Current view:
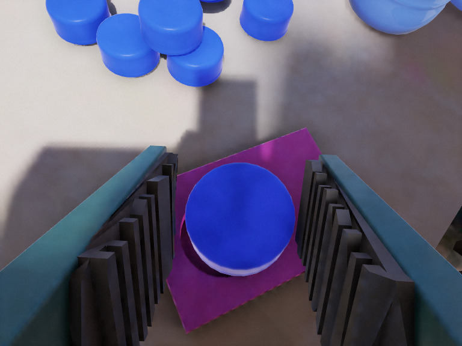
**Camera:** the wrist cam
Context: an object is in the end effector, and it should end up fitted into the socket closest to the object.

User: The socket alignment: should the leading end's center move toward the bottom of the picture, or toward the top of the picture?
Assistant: Up
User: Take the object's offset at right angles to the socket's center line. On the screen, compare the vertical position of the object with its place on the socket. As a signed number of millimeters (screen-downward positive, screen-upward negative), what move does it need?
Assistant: -2.7 mm
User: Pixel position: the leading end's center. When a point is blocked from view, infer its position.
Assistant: (238, 223)
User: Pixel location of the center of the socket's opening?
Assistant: (223, 231)
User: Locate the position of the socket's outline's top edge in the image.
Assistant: (223, 190)
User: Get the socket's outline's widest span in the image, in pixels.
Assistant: 87 px
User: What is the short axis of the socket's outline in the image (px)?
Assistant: 85 px
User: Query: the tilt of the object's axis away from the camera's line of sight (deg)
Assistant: 14 degrees
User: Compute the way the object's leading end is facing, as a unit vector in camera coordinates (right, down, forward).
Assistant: [0.00, 0.39, 0.92]
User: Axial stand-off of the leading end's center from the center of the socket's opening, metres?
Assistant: Hard to tell when looking along the axis: roughly 0.0190 to 0.0320 m. A look from the side would settle it.
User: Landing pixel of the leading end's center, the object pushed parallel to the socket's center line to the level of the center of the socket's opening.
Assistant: (227, 239)
